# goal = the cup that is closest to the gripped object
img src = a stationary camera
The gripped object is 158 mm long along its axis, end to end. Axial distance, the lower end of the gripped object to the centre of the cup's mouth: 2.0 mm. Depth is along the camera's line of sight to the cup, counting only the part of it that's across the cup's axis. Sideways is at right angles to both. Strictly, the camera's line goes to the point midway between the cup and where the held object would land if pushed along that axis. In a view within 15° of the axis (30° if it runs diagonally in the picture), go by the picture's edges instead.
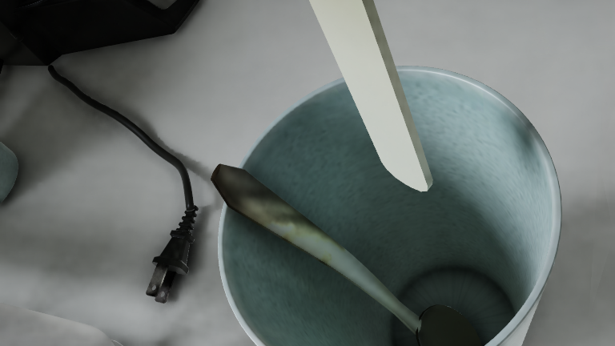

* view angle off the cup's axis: 29°
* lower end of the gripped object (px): (411, 182)
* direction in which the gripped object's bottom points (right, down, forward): [0.34, 0.52, 0.79]

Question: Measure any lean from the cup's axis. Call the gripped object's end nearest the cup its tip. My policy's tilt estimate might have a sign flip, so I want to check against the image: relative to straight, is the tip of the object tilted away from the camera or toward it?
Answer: The tip is tilted toward the camera.

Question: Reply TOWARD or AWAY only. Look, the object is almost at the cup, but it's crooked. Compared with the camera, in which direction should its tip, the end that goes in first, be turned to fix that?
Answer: AWAY
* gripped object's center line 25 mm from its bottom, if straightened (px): (386, 131)
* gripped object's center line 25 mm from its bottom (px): (388, 124)
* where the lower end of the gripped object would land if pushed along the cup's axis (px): (413, 186)
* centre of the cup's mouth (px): (371, 208)

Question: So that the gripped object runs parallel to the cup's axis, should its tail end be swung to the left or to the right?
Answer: left
